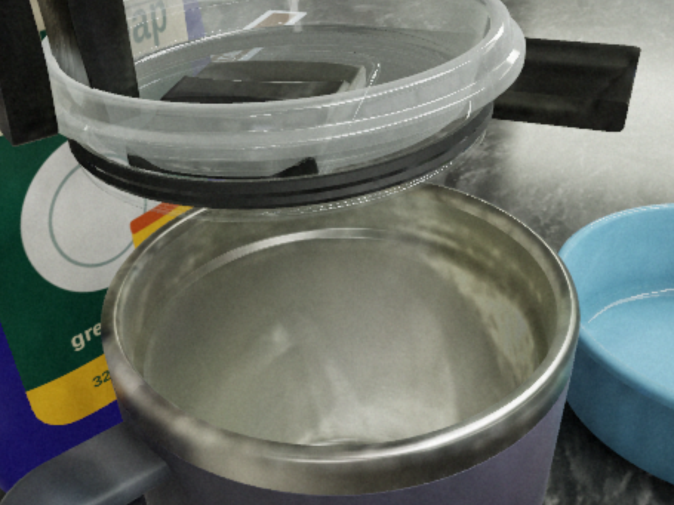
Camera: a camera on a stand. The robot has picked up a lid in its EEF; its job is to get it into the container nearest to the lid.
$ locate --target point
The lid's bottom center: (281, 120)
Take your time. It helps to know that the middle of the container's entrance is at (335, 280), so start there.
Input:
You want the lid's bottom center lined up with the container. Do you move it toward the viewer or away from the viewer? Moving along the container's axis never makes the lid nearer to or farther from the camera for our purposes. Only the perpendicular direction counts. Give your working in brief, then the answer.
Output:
Bottom at (281, 120), container at (335, 280)
Gap along the axis ≈ 24.6 mm
Pushed straight in, it lands at (289, 229)
Its miss has a component of 54.2 px away from the viewer
Scale that way ≈ 2.71 px/mm
Offset = 54.2 / 2.71 = 20.0 mm
=> toward

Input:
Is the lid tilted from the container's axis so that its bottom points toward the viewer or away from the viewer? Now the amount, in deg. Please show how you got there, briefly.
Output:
If it were straight, the lid would be seen about 67° from end-on
It's seen about 67° from end-on
Its back end leans 67 - 67 = 0°
=> 0°

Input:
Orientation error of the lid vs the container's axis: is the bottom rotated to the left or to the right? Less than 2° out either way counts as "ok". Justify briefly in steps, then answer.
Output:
Bottom at (281, 120)
10 mm back along its center line: (276, 70)
If it were straight, that would be at (277, 70)
The difference has a component of 0.8 px to the left
At about 5.37 px/mm, that's 0.8 / 5.37 = 0.1 mm
Its back end leans asin(0.1 / 10) = 1° that way, so its bottom points to the right
=> ok

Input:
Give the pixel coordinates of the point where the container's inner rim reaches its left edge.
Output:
(118, 293)

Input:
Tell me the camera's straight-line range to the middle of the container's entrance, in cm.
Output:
14.7 cm

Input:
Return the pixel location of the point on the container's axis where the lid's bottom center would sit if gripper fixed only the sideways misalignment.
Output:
(331, 165)

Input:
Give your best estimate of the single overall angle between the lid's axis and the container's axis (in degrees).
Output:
1
